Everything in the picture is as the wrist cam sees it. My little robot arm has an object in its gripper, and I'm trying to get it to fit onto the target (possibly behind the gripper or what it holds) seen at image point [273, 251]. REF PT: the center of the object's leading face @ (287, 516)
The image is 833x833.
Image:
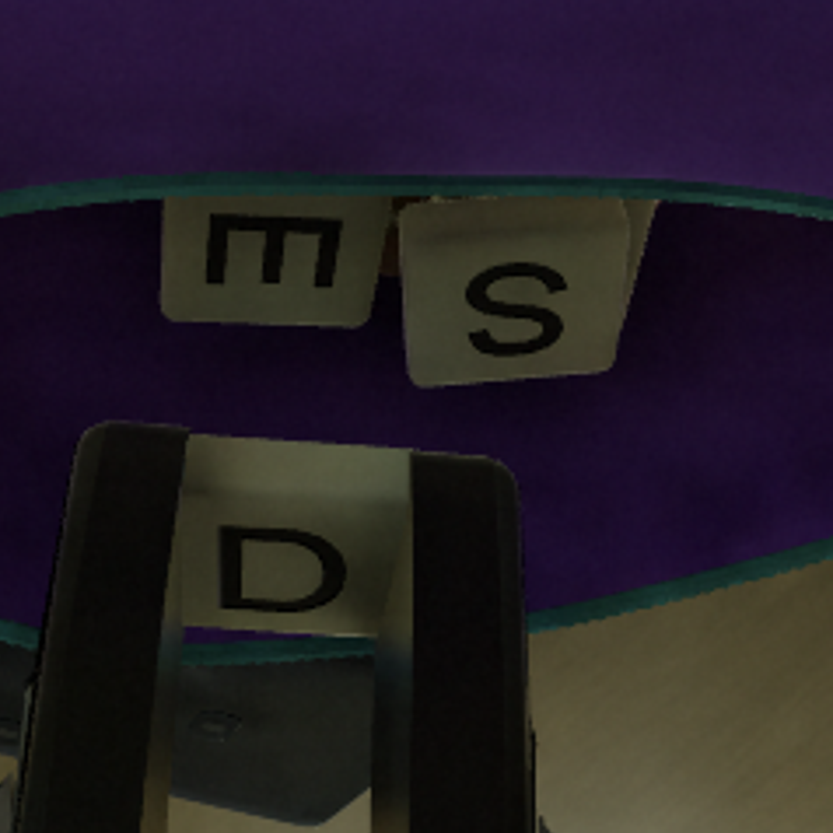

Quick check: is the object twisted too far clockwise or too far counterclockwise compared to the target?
counterclockwise

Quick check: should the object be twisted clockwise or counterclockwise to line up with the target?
clockwise

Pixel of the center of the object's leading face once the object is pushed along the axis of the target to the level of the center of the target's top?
(276, 264)

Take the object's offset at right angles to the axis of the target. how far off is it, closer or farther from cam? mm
farther, 1.6 mm

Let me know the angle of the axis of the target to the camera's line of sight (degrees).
42

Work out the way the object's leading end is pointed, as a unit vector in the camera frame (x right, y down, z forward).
[0.04, -0.82, 0.57]

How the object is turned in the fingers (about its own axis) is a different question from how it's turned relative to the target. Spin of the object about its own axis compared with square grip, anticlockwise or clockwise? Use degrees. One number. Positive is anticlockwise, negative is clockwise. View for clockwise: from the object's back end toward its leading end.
1

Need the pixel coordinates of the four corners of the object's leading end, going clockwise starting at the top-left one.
(154, 427), (433, 446), (401, 591), (162, 576)

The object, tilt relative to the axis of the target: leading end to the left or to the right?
right

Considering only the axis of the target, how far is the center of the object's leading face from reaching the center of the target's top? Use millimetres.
26.6 mm
